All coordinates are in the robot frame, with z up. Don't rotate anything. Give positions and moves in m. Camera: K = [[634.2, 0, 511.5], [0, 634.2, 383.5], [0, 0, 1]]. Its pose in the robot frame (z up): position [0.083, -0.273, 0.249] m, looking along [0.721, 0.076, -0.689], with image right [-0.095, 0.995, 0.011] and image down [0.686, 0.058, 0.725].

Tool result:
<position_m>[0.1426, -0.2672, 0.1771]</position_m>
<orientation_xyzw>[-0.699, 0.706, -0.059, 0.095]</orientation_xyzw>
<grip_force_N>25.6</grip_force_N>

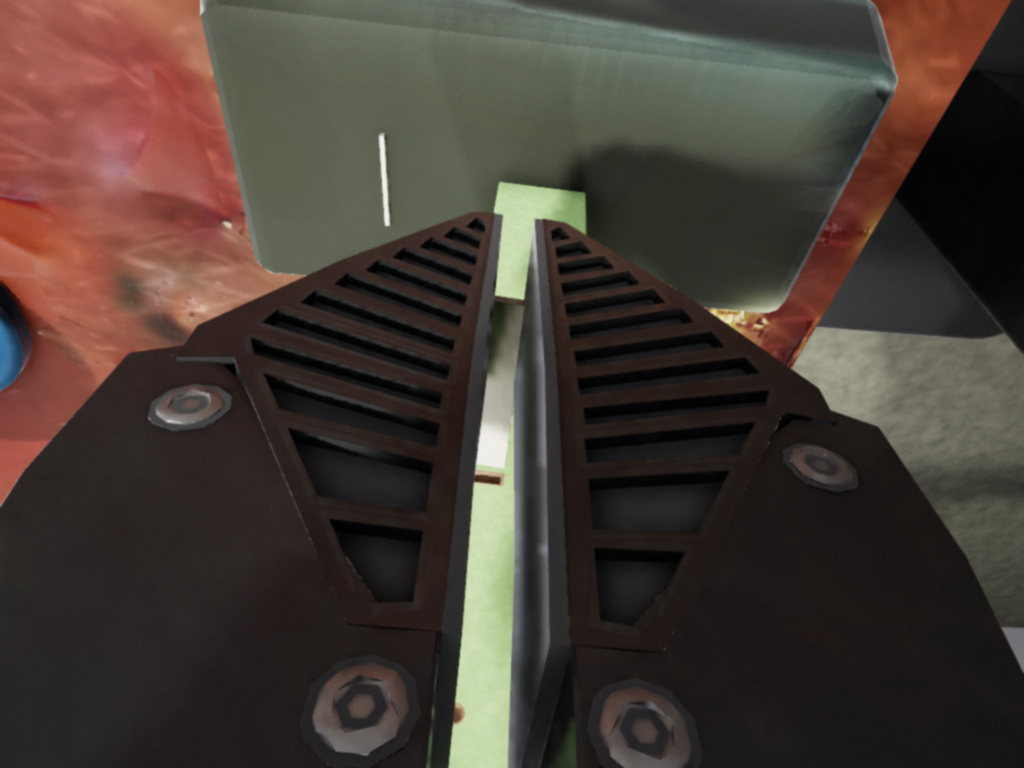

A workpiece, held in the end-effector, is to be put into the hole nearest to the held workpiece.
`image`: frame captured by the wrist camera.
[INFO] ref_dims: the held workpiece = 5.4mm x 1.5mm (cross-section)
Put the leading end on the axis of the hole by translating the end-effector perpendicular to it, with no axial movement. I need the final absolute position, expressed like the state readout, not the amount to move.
[0.1426, -0.2675, 0.1716]
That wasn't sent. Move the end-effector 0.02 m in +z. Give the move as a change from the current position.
[0.0000, 0.0000, 0.0200]
